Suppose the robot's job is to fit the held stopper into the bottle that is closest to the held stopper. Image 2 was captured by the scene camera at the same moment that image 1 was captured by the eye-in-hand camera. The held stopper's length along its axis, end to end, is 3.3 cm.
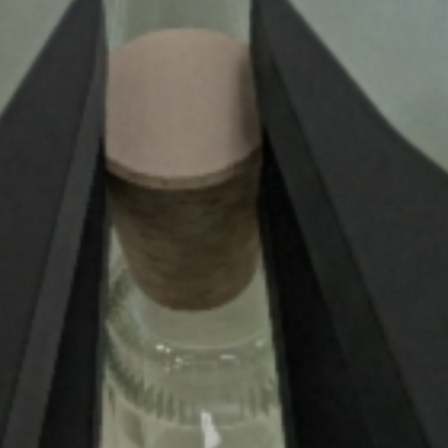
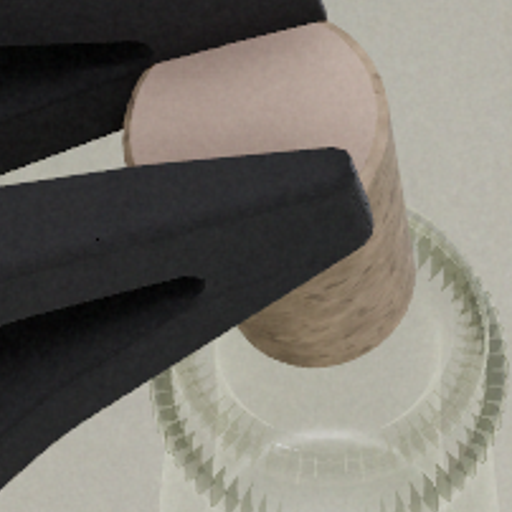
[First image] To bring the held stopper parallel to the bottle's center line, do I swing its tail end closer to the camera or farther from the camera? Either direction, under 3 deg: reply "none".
farther

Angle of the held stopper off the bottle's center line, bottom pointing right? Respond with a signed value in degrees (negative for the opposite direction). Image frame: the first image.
1

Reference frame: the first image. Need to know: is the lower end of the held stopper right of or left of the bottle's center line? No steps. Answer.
left

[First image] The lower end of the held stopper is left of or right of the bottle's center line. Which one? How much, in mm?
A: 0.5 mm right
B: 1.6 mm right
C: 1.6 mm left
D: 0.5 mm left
C
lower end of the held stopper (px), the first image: [194, 260]
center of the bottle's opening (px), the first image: [207, 280]
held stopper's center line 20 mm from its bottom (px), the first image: [186, 172]
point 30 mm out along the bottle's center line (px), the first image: [198, 113]
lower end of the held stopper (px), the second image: [322, 284]
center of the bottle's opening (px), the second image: [328, 322]
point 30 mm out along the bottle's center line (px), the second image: [328, 170]
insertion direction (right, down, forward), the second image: [0.00, 0.42, 0.91]
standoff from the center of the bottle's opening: 4.6 mm
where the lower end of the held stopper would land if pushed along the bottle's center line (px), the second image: [322, 306]
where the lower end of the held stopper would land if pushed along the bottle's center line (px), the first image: [195, 282]
